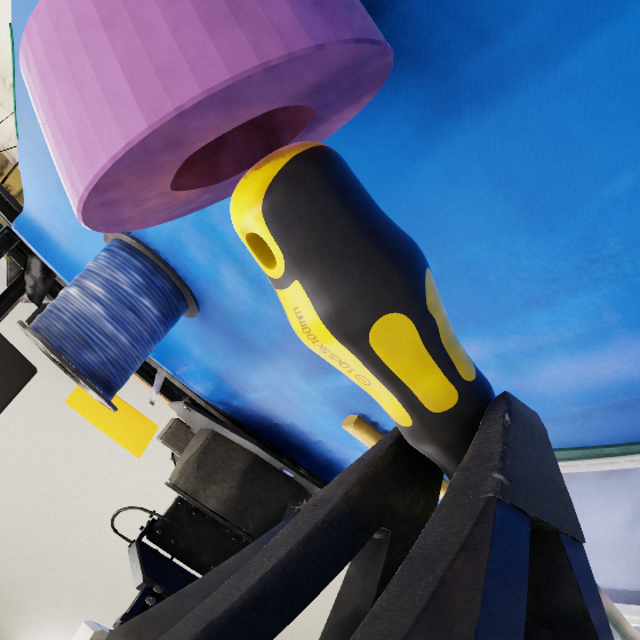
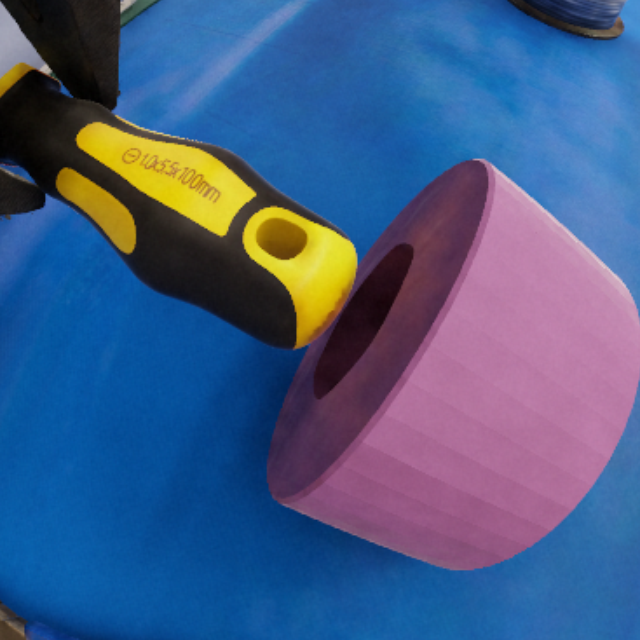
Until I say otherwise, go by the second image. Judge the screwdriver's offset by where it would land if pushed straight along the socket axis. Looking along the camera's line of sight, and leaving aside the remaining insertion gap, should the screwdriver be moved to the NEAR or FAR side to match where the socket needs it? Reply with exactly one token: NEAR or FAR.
NEAR
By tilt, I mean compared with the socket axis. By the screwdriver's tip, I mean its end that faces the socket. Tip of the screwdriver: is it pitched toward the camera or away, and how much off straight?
Toward, 8.8°
